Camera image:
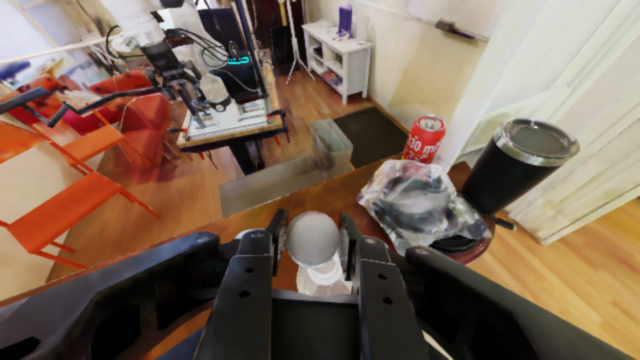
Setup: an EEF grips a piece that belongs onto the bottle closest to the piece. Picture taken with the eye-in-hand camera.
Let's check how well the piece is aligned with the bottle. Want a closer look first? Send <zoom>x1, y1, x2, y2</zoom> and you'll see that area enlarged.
<zoom>240, 200, 390, 350</zoom>
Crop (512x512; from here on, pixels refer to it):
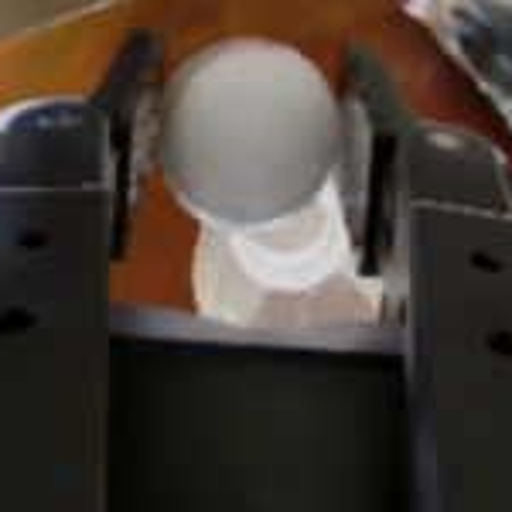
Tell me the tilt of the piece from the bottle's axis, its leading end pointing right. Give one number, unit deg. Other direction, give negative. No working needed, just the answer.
-4
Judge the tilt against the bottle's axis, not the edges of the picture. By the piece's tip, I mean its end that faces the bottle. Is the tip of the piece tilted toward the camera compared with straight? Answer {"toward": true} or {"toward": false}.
{"toward": false}
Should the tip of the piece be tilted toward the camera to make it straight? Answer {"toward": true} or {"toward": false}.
{"toward": true}
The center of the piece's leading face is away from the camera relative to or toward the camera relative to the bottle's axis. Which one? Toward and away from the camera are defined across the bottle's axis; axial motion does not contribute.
Toward
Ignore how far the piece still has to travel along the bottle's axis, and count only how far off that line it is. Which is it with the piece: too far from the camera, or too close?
Too close to the camera, 8 mm.
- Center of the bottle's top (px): (285, 207)
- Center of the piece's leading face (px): (246, 142)
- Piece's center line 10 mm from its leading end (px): (247, 131)
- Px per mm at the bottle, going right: 4.0
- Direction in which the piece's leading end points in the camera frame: [-0.05, 0.45, 0.89]
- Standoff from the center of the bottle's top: 60 mm
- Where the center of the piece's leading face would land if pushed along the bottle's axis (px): (273, 244)
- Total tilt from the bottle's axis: 15 degrees
